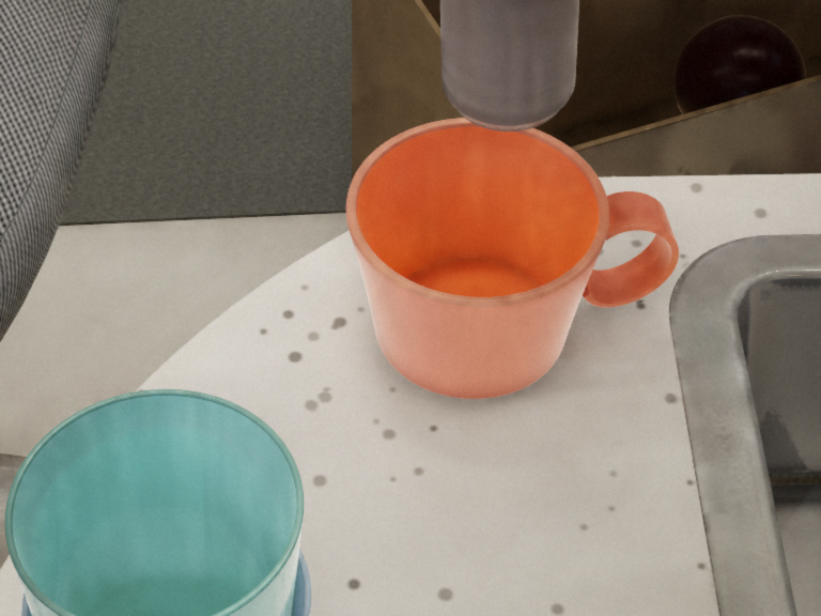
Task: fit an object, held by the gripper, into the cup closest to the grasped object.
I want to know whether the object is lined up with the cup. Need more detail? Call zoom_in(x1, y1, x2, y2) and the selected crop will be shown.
zoom_in(260, 0, 730, 470)
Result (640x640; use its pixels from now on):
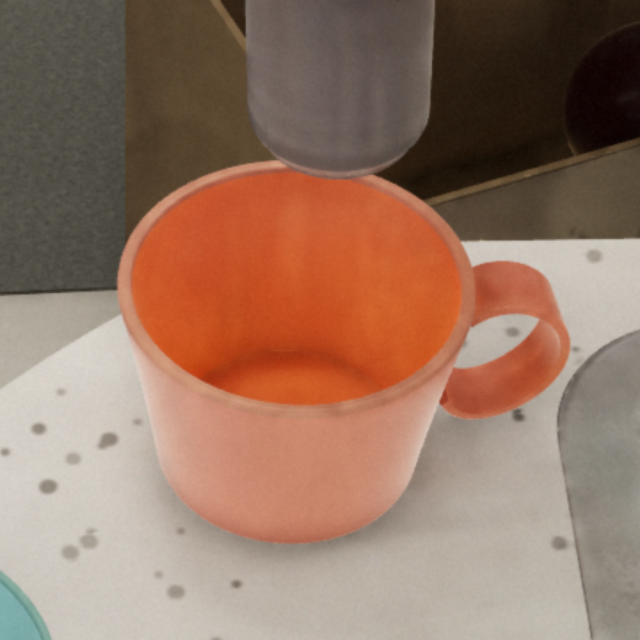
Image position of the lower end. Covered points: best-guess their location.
(338, 126)
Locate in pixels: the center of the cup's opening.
(296, 280)
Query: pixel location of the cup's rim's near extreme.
(287, 403)
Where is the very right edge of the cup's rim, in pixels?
(462, 291)
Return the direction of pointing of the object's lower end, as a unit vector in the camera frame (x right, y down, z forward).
[0.03, 0.66, 0.75]
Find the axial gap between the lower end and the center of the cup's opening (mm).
31.0
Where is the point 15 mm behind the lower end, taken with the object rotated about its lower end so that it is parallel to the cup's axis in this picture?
(343, 51)
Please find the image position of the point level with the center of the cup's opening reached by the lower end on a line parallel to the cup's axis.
(327, 269)
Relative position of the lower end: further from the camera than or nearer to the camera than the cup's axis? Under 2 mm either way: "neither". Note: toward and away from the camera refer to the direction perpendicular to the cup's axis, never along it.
further
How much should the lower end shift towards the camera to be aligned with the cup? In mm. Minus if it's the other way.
2.9
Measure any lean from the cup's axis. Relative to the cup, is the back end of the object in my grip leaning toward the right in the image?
No
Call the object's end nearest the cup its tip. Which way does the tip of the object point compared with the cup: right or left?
Right
